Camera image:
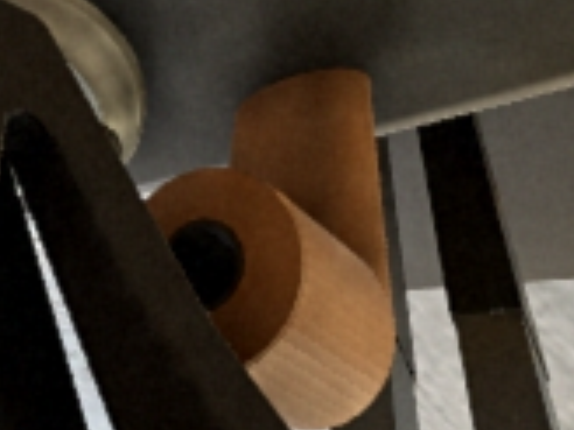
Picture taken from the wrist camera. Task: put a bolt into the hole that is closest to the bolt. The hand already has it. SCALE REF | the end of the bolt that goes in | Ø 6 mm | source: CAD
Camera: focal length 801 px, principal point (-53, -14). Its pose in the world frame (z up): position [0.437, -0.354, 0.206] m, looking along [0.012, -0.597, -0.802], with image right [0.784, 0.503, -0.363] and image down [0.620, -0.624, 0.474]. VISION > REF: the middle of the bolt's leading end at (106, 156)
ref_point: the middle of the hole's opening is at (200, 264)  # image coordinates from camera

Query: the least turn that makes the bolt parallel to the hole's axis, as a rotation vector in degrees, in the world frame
[-2, 3, -6]

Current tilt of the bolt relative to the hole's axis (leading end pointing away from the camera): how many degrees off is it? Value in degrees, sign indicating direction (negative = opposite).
-7

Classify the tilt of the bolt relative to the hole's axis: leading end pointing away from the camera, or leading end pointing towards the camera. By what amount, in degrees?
7° towards

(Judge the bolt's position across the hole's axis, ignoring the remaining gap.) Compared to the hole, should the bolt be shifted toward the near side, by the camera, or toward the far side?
Toward the near side, 11.3 mm.

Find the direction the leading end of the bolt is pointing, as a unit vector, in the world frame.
[0.92, -0.16, -0.36]

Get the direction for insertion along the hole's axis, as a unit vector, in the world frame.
[0.87, -0.28, -0.40]

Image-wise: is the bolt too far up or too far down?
Too far up
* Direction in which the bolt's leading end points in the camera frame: [0.77, 0.50, 0.39]
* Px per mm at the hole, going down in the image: 9.3
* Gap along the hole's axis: 8.9 mm
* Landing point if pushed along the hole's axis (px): (150, 187)
